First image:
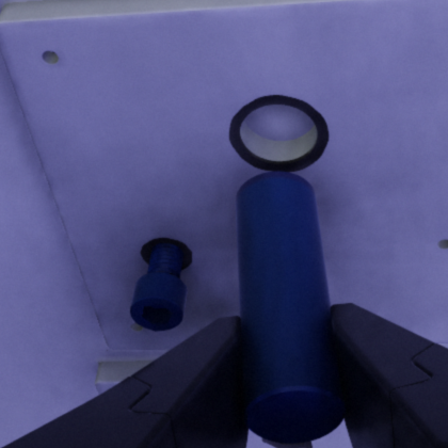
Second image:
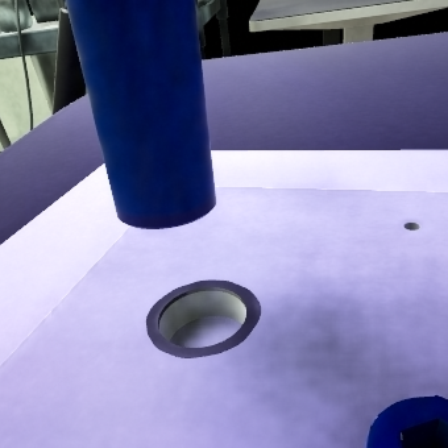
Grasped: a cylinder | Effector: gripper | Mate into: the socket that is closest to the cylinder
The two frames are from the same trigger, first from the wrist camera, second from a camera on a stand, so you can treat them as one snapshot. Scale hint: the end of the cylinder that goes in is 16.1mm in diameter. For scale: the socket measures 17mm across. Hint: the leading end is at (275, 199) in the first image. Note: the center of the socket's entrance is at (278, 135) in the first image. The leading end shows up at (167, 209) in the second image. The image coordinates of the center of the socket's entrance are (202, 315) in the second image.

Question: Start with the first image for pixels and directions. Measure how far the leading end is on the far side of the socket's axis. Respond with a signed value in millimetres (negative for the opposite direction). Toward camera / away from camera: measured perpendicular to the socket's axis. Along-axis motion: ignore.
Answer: -2.2
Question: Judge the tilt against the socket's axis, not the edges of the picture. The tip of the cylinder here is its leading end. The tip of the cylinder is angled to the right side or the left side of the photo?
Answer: It is angled to the left side.
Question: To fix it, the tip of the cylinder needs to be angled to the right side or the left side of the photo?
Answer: It needs to be angled to the right side.
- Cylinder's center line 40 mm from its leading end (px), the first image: (289, 367)
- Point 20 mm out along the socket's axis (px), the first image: (274, 198)
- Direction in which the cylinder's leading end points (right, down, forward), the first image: [-0.05, -0.66, 0.75]
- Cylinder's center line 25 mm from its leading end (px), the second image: (136, 31)
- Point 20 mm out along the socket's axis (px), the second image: (181, 224)
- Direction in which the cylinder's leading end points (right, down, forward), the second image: [0.09, 0.84, 0.54]
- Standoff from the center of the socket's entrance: 22.5 mm
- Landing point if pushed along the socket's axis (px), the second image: (192, 312)
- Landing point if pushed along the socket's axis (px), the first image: (279, 127)
